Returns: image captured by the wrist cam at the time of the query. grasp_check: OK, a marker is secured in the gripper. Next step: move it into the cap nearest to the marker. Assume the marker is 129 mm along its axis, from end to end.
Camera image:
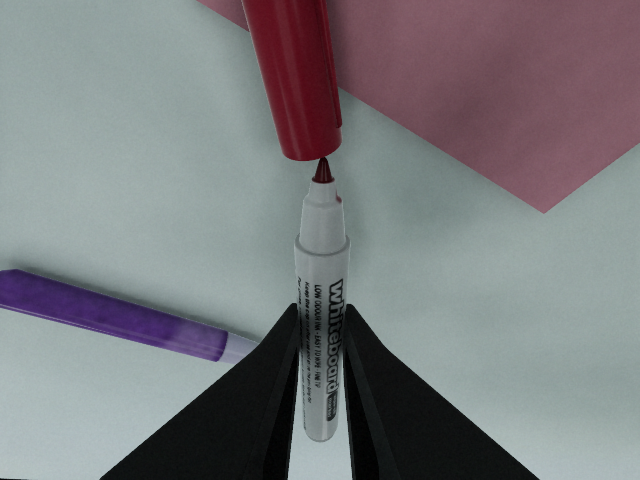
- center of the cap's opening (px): [311, 144]
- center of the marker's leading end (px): [323, 155]
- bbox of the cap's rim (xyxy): [285, 130, 338, 159]
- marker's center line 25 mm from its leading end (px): [322, 240]
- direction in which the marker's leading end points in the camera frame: [0.01, -0.84, -0.55]
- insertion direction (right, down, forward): [-0.17, -0.69, -0.70]
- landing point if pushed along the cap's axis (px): [322, 148]
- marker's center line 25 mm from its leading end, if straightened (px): [337, 228]
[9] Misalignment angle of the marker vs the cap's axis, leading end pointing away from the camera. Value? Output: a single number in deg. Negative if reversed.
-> +11
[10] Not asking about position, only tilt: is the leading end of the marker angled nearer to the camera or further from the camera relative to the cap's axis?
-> further
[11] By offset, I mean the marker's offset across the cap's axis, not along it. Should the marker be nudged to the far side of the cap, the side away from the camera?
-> Yes
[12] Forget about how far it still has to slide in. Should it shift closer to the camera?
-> No
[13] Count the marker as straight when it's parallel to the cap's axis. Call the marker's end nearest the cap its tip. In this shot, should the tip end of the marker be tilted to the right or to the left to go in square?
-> It should be tilted to the left.
